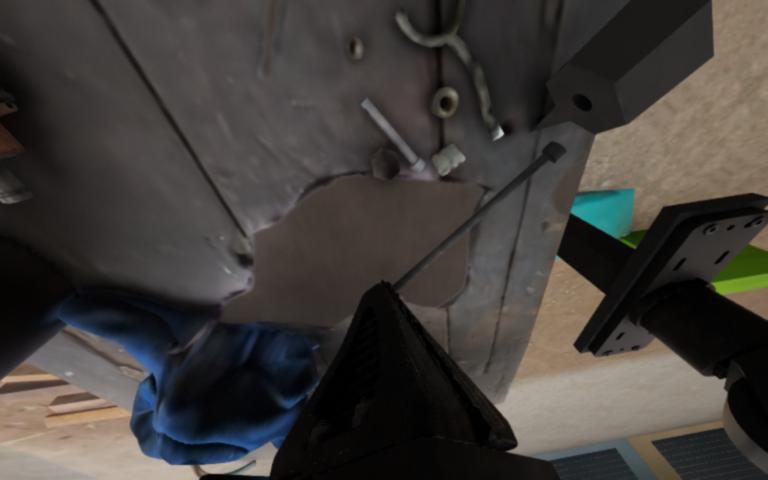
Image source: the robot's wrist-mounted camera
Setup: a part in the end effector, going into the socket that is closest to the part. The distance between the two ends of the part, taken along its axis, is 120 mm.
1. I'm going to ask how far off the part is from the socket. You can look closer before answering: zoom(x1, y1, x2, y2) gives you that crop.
zoom(500, 50, 670, 220)
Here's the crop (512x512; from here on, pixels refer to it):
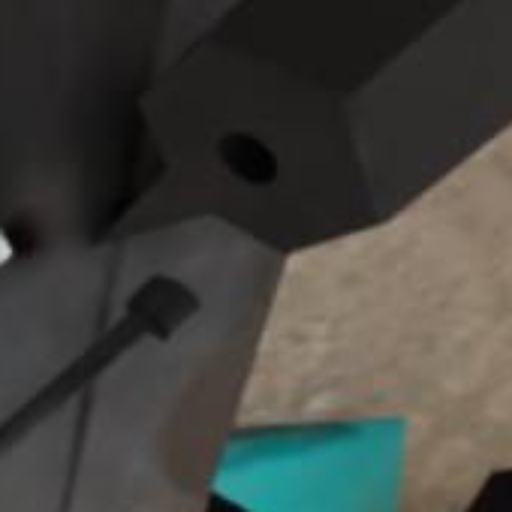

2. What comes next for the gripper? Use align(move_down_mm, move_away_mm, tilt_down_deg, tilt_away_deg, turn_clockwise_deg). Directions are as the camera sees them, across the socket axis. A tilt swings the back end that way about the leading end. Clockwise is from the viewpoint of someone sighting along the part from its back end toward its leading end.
align(-7.0, 3.0, -1, 1, 0)

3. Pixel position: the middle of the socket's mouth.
(246, 158)

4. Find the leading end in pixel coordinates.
(176, 291)

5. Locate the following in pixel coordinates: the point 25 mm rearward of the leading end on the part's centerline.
(16, 433)

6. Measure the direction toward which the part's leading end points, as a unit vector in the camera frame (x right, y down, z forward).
[0.67, -0.68, -0.32]

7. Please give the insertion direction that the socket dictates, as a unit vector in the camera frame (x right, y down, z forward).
[0.67, -0.65, -0.34]

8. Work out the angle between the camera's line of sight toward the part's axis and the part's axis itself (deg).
69 degrees

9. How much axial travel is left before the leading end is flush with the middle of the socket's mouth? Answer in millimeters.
16.4 mm

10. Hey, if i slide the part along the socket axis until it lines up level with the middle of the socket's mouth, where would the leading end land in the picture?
(302, 184)
